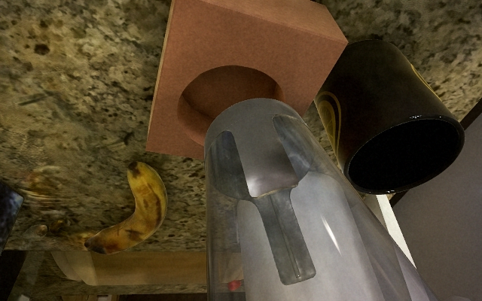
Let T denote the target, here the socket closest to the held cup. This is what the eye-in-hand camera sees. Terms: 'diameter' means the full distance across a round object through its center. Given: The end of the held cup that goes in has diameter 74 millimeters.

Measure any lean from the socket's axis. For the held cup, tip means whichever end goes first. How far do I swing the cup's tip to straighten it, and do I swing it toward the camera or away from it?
6.0°, toward the camera
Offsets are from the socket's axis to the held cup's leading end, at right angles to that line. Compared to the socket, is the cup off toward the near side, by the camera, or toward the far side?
Toward the far side, 3.3 mm.
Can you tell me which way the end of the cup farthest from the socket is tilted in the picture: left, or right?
Right
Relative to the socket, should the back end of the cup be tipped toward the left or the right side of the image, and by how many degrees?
Toward the left side, 5.6 degrees
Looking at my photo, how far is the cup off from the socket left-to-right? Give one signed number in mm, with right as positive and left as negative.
+12.5 mm
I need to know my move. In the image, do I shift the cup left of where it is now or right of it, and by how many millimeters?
Left of it, 12.5 mm
